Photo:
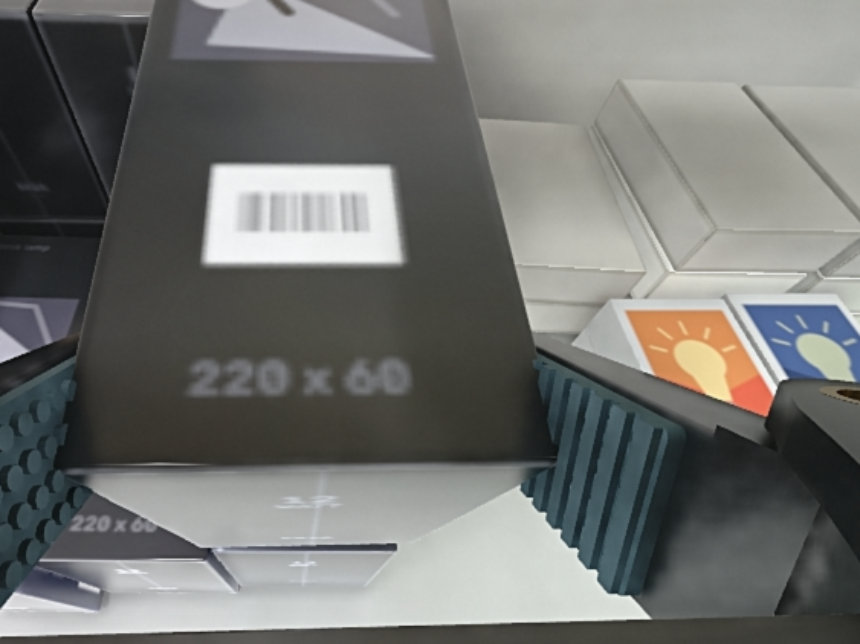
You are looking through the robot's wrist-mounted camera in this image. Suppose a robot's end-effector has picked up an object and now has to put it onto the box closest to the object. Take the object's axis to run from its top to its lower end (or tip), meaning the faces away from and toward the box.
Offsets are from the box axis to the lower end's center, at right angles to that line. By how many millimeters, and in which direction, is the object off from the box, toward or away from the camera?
3.3 mm toward the camera

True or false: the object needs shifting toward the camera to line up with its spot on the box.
False

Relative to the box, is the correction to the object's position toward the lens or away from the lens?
Away from the lens

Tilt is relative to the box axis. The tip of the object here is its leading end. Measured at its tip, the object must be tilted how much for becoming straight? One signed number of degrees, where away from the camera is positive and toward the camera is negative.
-6°

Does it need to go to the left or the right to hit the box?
right
